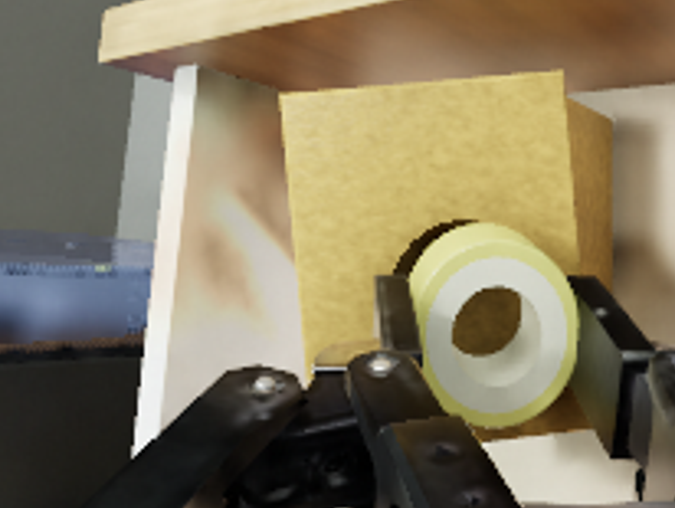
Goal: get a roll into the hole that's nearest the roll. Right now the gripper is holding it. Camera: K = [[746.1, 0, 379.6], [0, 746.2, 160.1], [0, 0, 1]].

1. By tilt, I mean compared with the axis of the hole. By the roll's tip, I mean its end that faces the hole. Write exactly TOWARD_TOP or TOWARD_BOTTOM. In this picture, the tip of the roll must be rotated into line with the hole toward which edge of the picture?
TOWARD_BOTTOM
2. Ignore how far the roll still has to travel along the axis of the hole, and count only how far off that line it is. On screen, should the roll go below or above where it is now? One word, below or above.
below
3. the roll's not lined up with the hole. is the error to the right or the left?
to the right
